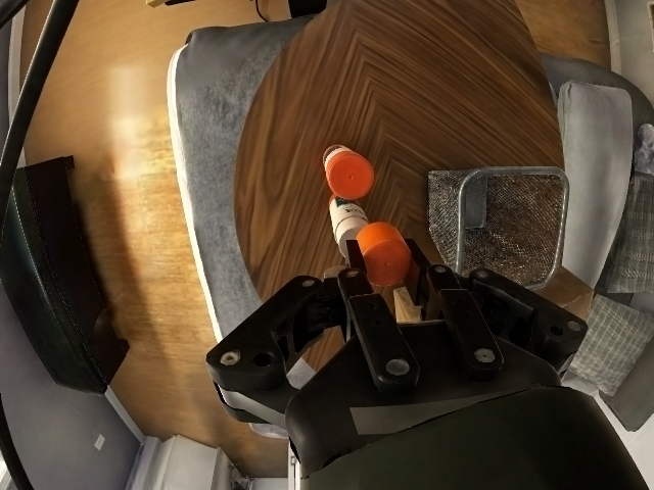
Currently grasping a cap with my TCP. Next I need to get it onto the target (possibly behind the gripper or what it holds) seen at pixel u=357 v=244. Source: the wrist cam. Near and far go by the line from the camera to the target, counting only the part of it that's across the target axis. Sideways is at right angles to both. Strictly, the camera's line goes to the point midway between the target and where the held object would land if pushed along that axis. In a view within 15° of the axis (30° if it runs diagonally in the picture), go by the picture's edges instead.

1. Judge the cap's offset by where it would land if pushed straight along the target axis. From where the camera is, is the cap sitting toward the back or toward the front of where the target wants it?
front

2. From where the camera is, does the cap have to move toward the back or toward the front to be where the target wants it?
back

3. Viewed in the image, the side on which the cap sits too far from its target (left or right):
Right

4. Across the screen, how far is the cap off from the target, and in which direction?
12 mm to the right

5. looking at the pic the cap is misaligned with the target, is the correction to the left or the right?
to the left
